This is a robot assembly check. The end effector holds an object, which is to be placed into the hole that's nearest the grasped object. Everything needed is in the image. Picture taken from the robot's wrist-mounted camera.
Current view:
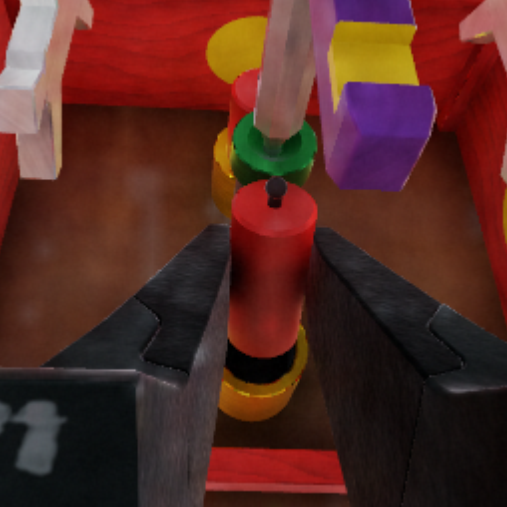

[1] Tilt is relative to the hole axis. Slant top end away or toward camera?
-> toward
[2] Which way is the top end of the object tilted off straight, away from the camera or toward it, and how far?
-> Away from the camera, 16 degrees
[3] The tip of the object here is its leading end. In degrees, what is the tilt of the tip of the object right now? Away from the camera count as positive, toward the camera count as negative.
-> -16°
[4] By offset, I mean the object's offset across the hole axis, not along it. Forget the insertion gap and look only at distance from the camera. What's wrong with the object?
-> Too far from the camera.
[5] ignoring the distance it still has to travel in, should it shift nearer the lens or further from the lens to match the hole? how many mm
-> nearer the lens, 2 mm
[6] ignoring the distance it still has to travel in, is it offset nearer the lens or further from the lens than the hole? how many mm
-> further from the lens, 2 mm
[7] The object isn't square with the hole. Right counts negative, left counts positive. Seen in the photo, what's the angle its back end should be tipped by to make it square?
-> -6°
